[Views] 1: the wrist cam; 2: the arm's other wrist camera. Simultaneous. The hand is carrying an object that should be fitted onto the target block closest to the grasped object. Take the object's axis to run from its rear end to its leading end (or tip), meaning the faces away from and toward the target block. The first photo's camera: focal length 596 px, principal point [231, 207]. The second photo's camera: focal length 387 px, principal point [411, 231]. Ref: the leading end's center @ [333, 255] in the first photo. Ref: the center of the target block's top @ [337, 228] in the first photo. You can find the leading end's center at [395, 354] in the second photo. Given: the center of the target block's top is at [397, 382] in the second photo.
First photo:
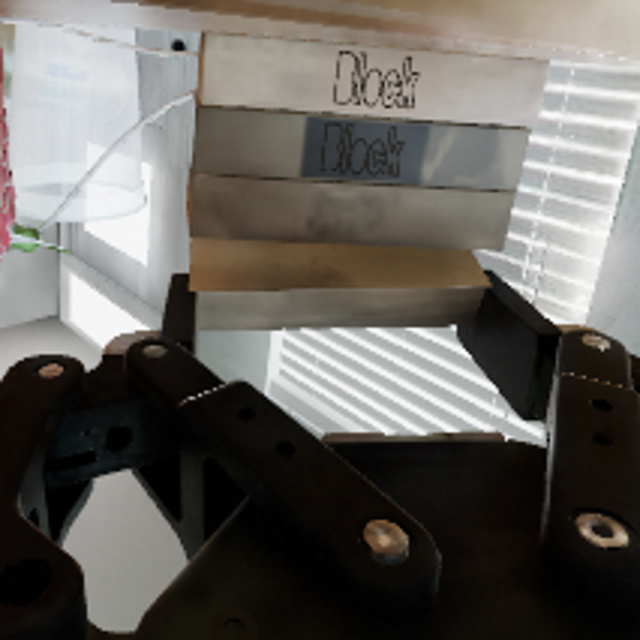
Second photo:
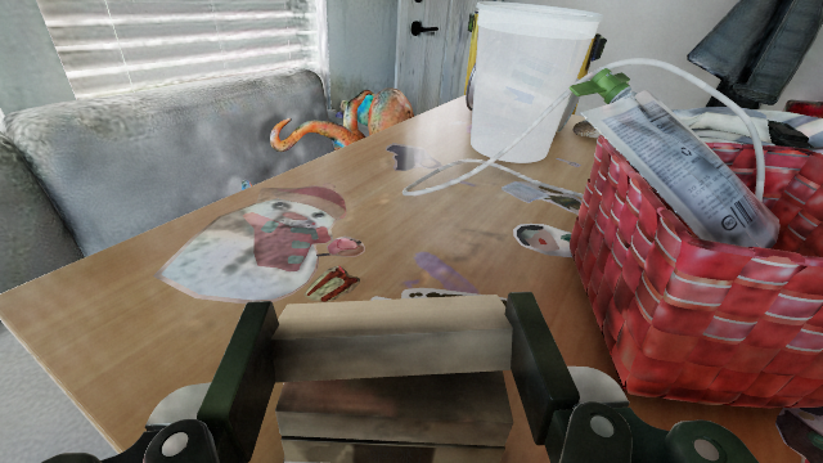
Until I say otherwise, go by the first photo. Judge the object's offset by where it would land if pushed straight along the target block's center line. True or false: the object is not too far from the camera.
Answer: False
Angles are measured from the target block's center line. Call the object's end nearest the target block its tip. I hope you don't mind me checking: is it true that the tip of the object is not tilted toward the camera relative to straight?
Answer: No
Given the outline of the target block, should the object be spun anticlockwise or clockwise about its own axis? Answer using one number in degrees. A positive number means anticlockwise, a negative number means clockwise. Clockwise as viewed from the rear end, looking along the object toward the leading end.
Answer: -2.9
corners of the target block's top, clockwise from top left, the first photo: [185, 207], [457, 220], [506, 252], [187, 238]
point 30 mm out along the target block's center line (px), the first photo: [322, 337]
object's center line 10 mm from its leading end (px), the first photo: [329, 284]
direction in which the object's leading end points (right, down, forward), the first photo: [0.01, -0.81, -0.59]
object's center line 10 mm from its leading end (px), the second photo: [393, 327]
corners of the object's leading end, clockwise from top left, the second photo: [291, 341], [496, 330], [517, 370], [270, 384]
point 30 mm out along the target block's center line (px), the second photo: [402, 320]
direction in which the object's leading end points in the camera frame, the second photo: [0.03, 0.97, 0.25]
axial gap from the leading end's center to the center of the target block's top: 8.8 mm
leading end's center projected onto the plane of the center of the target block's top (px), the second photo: [393, 371]
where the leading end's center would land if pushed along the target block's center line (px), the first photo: [337, 223]
